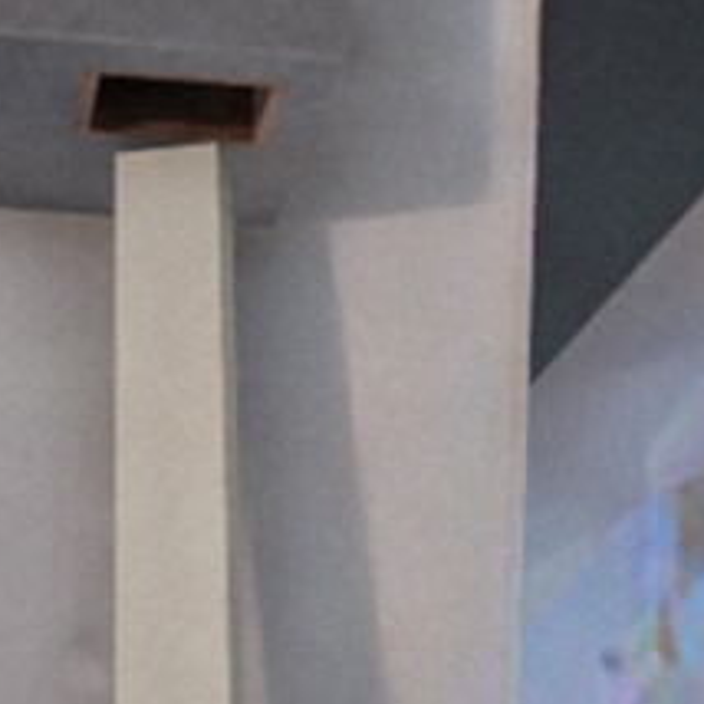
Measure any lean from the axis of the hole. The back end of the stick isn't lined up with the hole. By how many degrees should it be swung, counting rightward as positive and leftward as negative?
-3°
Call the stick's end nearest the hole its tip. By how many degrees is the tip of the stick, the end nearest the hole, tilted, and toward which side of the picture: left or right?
3° to the left
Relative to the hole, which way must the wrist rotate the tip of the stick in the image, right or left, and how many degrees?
Right, 3 degrees
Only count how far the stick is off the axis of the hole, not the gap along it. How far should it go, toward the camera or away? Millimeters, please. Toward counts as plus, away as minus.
+5.1 mm
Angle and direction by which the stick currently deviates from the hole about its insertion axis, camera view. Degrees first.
16° counterclockwise
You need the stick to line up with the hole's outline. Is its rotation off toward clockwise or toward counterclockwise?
It's off toward counterclockwise.
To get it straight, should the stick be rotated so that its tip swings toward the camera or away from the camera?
Toward the camera
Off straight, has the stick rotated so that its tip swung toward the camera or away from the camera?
Away from the camera
